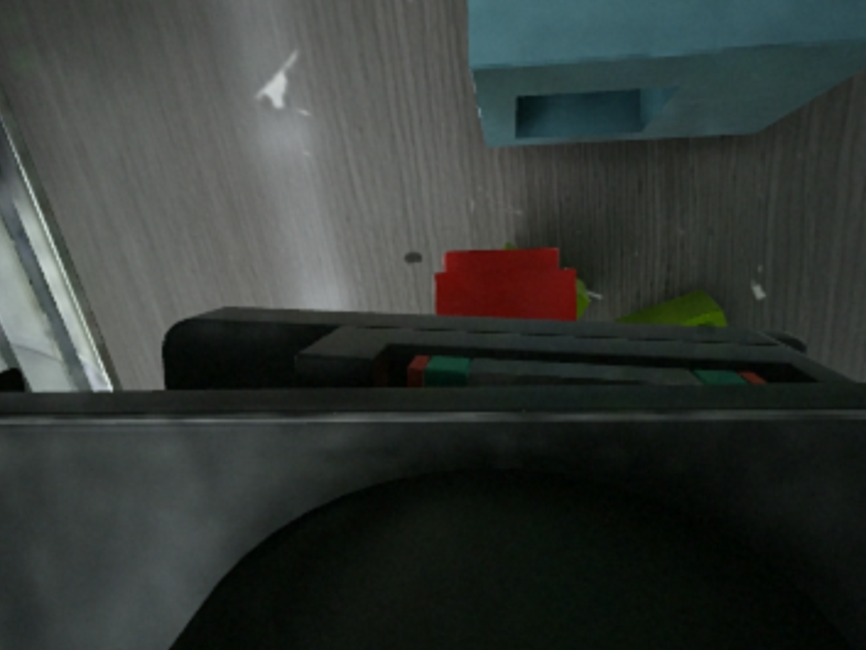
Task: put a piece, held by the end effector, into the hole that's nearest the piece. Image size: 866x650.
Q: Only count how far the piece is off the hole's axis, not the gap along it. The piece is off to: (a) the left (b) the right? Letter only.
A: a

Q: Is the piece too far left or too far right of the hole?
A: left

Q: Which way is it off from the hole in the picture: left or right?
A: Left
